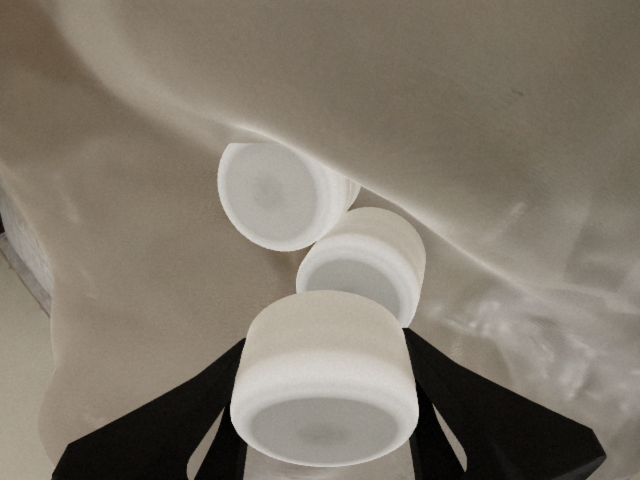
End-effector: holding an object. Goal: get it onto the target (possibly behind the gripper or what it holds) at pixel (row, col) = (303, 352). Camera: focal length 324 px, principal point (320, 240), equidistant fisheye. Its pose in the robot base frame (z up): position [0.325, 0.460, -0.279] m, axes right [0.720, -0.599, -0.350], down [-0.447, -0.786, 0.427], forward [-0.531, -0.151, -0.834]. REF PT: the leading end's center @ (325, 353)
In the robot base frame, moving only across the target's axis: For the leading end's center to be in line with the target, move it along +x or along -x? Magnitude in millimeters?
0.2 mm +x

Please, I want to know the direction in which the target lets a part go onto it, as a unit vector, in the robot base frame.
[0.00, 0.00, -1.00]

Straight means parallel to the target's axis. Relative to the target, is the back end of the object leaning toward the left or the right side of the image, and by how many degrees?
Toward the right side, 18 degrees

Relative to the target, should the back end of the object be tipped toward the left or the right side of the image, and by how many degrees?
Toward the left side, 18 degrees

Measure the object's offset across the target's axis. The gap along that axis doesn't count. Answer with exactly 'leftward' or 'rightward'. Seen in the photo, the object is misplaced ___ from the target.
leftward

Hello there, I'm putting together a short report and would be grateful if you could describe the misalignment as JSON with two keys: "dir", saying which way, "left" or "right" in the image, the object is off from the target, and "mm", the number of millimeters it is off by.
{"dir": "left", "mm": 0.8}

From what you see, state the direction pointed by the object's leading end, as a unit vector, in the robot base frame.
[-0.24, 0.22, -0.95]
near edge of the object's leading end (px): (351, 293)
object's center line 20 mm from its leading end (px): (324, 402)
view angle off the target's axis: 40°
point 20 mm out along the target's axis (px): (336, 335)
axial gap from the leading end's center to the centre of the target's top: 30.1 mm
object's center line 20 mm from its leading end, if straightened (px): (302, 398)
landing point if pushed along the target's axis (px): (350, 301)
